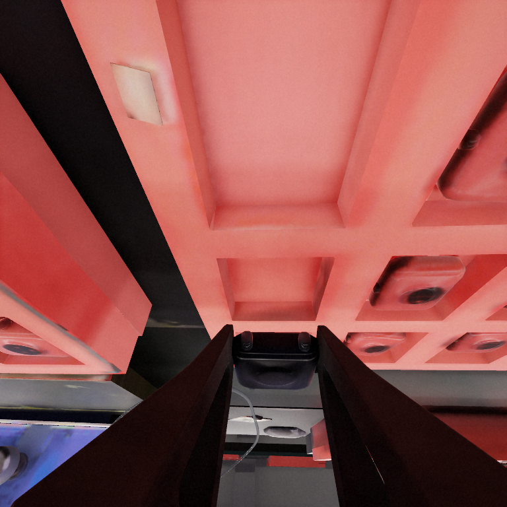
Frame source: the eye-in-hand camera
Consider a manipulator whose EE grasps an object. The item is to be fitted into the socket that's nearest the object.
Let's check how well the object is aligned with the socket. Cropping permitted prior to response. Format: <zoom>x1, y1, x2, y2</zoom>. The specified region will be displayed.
<zoom>110, 180, 340, 410</zoom>
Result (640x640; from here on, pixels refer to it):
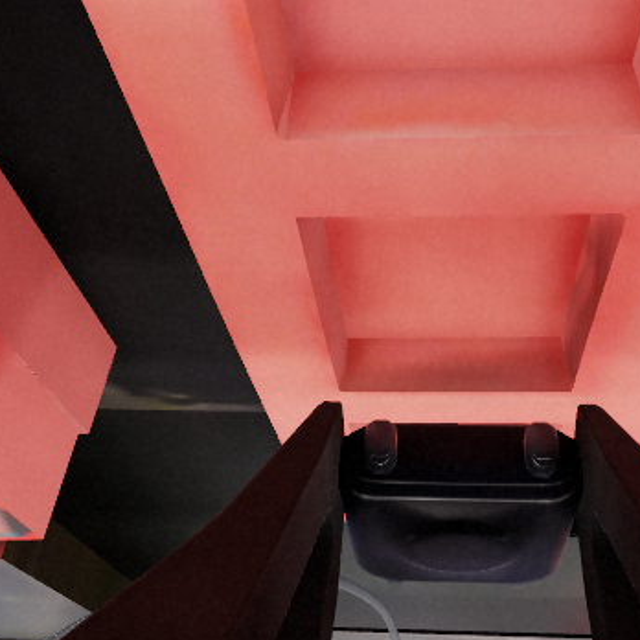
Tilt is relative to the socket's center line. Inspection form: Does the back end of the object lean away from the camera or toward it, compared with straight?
The back end leans 6° toward the camera.
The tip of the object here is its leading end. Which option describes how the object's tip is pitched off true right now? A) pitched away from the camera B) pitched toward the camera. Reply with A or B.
A
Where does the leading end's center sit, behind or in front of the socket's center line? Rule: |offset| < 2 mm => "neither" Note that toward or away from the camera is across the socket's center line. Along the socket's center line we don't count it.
behind
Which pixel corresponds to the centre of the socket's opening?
(456, 318)
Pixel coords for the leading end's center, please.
(457, 484)
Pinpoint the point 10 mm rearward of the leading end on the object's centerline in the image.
(458, 550)
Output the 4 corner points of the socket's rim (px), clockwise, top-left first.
(292, 214), (628, 211), (572, 392), (338, 392)
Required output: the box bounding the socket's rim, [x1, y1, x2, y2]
[292, 211, 628, 392]
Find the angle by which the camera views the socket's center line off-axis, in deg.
60
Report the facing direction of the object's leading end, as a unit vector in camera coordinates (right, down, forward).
[0.04, -0.72, 0.70]
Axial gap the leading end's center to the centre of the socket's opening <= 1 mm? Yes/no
no
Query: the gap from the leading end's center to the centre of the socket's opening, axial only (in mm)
27.5
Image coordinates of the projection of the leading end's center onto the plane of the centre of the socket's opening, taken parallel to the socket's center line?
(453, 329)
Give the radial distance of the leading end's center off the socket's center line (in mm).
3.9
